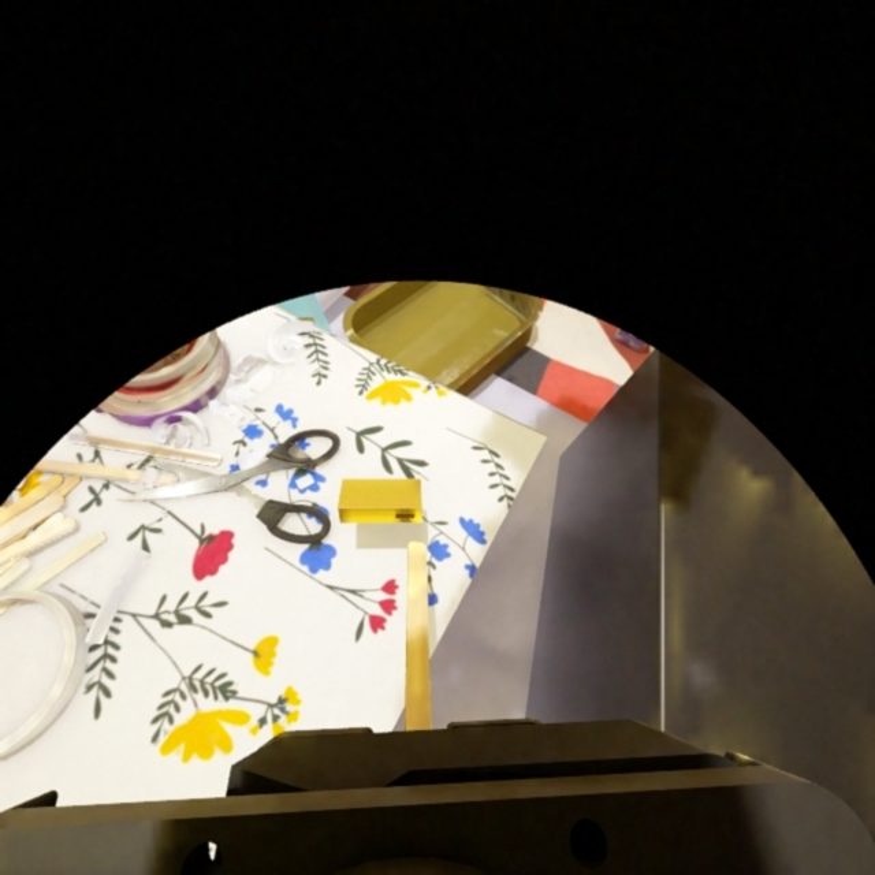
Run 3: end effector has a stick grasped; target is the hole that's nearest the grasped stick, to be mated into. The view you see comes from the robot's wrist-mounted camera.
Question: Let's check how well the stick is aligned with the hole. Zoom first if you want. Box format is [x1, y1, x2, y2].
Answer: [340, 480, 480, 620]
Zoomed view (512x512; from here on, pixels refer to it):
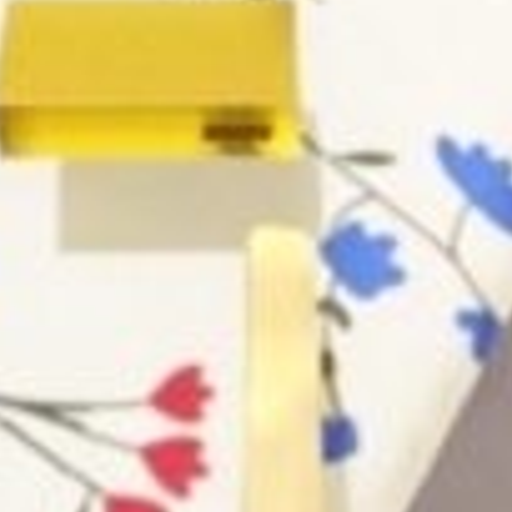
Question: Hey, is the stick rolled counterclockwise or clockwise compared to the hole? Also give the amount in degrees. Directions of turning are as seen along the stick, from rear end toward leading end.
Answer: Hard to tell from this view: probably between 18 degrees clockwise and 14 degrees counterclockwise. I'd look again from closer, or from another side.
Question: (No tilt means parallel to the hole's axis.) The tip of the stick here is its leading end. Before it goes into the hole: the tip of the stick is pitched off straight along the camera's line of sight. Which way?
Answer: Away from the lens
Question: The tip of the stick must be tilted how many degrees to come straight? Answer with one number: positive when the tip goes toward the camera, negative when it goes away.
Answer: +8°
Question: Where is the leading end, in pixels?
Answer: [279, 233]
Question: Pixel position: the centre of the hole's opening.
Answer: [238, 133]
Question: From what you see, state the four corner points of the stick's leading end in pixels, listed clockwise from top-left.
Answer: [250, 226], [311, 232], [309, 241], [248, 235]
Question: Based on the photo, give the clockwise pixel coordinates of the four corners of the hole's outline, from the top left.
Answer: [202, 125], [273, 125], [273, 140], [202, 141]
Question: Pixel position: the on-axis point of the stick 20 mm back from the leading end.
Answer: [280, 354]
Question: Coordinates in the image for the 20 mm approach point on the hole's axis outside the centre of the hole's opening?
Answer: [237, 249]
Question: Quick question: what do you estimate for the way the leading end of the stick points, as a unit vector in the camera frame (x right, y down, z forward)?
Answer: [-0.05, -0.56, 0.83]
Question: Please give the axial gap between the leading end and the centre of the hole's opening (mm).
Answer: 17.8
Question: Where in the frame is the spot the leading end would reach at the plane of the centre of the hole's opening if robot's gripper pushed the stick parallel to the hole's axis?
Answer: [278, 131]
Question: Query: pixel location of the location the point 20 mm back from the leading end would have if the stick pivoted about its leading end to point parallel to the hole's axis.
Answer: [282, 365]
